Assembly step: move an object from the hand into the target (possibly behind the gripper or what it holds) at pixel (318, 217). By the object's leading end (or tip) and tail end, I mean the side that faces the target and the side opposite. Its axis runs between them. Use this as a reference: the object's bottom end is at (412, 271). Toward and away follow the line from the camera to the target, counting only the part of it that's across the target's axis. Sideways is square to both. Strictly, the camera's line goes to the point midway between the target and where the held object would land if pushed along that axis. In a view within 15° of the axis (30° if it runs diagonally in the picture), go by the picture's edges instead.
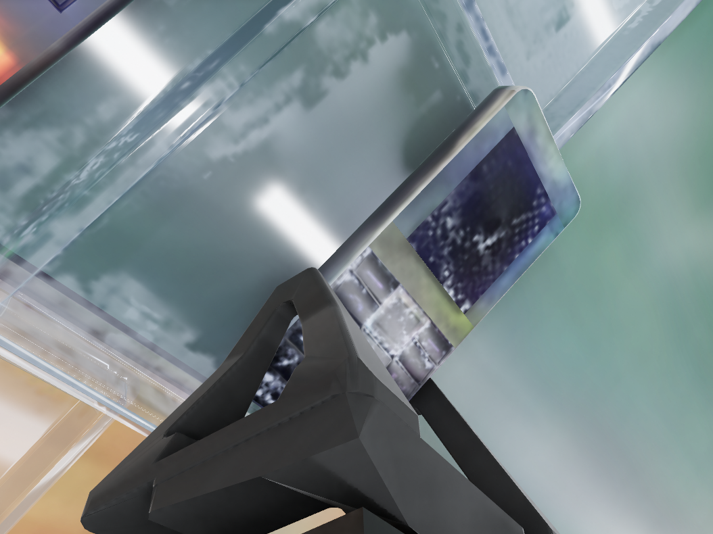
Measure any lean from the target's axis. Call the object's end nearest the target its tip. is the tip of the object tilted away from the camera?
no
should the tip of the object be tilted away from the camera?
yes
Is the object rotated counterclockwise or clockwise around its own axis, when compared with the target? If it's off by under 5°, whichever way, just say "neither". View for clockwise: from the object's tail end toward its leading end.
neither
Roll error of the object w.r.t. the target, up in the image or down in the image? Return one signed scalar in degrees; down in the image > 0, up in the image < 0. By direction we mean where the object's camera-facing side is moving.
+0.6
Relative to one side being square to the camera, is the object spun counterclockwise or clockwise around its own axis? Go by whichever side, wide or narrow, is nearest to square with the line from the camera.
clockwise
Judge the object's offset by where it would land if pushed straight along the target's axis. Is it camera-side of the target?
No.
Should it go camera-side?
Yes.
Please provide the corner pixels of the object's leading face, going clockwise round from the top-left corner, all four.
(499, 80), (556, 200), (332, 446), (219, 365)
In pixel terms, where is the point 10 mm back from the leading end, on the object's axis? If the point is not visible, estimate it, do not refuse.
(428, 280)
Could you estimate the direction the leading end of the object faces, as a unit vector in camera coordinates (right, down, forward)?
[-0.56, -0.36, 0.75]
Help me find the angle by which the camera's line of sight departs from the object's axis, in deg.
36.7
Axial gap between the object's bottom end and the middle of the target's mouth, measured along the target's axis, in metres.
0.0091 m
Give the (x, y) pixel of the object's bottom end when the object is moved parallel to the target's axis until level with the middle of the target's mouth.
(398, 264)
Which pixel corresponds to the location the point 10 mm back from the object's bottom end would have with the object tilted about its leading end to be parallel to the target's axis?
(427, 279)
